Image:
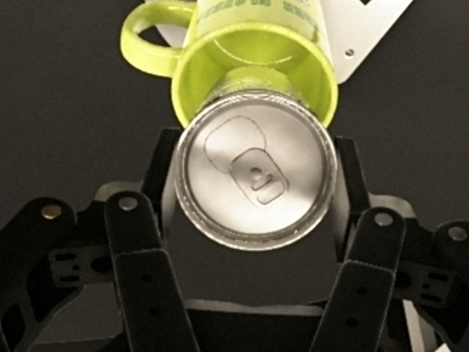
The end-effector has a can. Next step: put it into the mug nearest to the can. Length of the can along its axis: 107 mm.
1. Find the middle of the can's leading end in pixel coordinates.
(254, 115)
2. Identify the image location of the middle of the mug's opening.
(254, 98)
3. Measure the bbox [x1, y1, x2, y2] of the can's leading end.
[203, 64, 305, 164]
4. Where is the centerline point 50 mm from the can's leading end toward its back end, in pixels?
(254, 136)
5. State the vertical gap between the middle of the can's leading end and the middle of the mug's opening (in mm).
14.4 mm
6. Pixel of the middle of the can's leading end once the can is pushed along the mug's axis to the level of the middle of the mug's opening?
(255, 99)
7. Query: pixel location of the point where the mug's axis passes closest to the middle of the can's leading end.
(253, 115)
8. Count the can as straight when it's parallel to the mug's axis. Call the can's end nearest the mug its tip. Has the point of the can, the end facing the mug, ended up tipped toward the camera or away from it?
Away from it
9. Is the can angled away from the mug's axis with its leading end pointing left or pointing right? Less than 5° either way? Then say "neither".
neither
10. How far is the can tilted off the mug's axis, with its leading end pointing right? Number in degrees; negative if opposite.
-1
